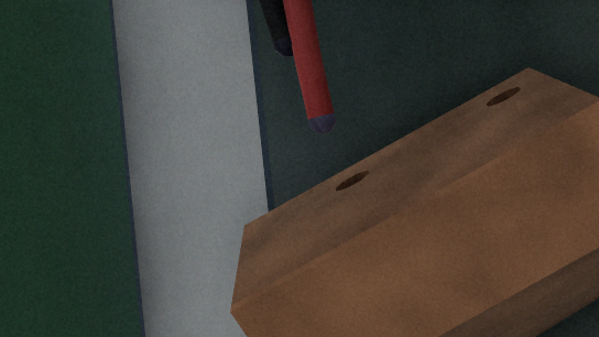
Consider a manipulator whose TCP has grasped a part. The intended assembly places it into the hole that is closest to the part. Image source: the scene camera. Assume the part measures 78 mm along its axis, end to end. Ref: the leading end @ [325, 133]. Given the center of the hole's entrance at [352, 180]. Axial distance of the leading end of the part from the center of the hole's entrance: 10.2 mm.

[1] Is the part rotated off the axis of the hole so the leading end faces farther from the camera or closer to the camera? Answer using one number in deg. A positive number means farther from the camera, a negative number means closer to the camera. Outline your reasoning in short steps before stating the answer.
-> If it were straight, the part would be seen about 81° from end-on
It's seen about 94° from end-on
Its rear end leans 94 - 81 = 13° farther from the camera, so its leading end points closer to the camera
So: -13

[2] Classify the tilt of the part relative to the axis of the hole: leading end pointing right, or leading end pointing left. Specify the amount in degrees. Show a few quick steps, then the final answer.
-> Leading end at [325, 133]
20 mm back along its center line: [296, 25]
If it were straight, that would be at [268, 34]
The difference has a component of 29.2 px right
At about 5.55 px/mm, that's 29.2 / 5.55 = 5.3 mm
Its rear end leans asin(5.3 / 20) = 15° that way, so its leading end points left
So: Left, 15°

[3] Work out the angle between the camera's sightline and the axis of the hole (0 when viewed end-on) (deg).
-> 78°

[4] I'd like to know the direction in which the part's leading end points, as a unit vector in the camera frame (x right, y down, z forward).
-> [0.25, 0.96, 0.15]

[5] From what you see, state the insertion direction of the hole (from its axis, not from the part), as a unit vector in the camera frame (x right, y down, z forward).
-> [0.45, 0.80, 0.39]

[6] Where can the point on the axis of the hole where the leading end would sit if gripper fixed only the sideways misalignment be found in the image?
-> [324, 133]

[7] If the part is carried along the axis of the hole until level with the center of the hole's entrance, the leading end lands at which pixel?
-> [353, 180]
